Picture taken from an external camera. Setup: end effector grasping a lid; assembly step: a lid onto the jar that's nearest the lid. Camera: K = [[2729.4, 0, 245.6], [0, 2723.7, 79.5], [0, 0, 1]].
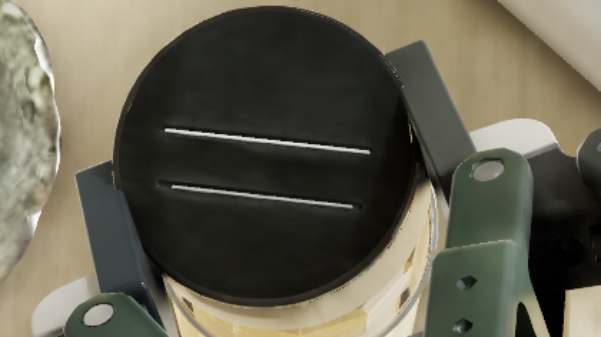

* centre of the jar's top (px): (294, 205)
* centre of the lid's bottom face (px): (280, 180)
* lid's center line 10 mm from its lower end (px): (272, 167)

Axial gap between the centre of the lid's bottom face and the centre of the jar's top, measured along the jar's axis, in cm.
Can't tell exactly from nearly end-on: probably 0.00 to 3.40 cm. A side view would help.
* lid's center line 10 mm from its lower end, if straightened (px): (280, 166)
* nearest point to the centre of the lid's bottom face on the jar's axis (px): (294, 200)
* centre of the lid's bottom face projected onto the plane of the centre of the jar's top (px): (281, 185)

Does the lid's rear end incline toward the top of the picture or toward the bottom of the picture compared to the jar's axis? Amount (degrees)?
1° down

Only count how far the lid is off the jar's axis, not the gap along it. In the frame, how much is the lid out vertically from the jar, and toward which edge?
3.3 mm, toward the top edge

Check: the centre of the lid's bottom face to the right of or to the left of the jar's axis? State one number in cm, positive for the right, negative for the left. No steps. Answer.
-0.22

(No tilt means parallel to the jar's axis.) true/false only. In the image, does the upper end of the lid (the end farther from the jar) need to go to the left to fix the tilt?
false

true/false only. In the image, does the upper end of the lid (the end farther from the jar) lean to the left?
true
